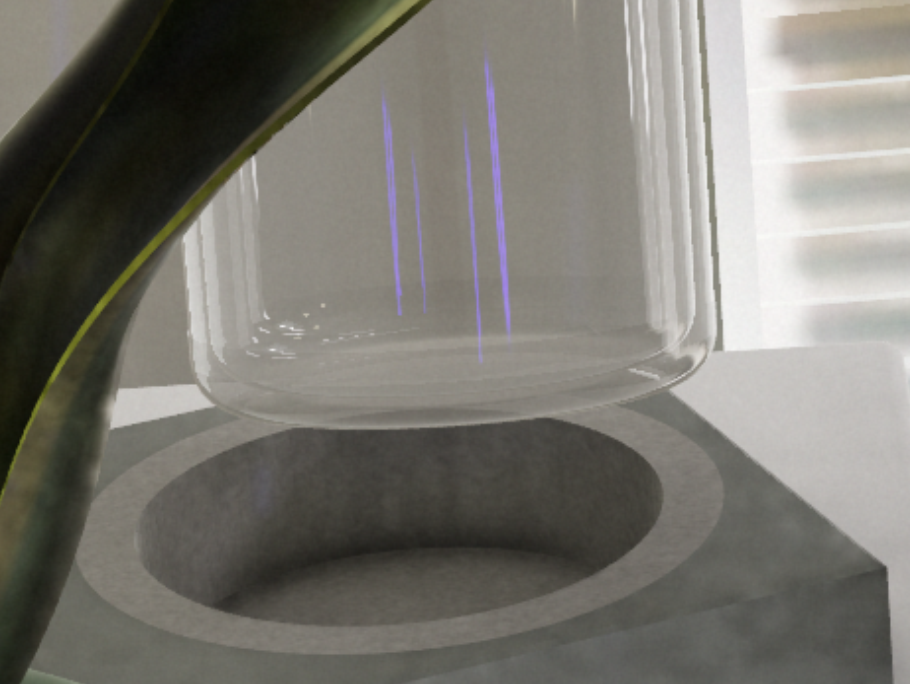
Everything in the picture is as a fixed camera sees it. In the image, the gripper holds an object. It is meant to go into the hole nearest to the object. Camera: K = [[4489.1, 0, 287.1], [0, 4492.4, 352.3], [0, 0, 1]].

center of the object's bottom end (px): (456, 392)
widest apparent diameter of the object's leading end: 485 px
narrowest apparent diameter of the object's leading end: 72 px
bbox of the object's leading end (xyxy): [215, 355, 699, 434]
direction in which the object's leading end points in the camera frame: [0.07, 0.99, 0.14]
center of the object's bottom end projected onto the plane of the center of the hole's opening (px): (466, 503)
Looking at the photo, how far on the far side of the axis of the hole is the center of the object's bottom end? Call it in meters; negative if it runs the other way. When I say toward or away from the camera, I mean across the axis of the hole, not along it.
0.0007
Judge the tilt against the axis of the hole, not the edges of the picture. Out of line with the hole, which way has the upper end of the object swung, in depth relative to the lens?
Away from the lens
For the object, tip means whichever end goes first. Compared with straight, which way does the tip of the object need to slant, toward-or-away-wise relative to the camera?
Away from the camera
